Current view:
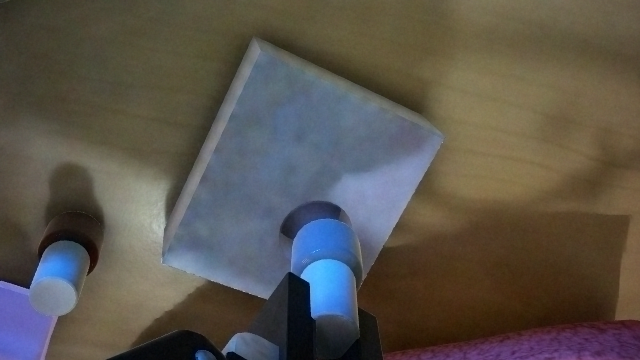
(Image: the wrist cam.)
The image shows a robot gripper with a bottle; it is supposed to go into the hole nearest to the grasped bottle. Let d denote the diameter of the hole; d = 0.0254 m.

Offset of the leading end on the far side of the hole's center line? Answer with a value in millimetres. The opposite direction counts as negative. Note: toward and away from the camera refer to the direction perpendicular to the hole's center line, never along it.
-10.6
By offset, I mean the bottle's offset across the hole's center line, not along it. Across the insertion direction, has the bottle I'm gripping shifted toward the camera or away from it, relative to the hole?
It has shifted toward the camera.
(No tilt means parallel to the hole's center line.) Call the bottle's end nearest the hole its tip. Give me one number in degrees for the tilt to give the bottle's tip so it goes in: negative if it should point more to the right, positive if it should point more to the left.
+10°
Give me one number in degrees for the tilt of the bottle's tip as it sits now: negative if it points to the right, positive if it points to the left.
-10°
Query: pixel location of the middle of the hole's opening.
(315,234)
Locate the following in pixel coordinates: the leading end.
(326,246)
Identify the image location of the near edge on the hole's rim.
(303,203)
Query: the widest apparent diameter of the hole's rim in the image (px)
75
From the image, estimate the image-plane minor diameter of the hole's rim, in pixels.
66
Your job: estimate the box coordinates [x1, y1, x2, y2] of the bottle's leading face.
[292, 216, 359, 275]
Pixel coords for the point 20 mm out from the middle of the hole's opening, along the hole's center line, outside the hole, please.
(326,263)
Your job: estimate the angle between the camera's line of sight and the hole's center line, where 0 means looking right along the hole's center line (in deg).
29
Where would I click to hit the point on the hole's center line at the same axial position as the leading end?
(331,277)
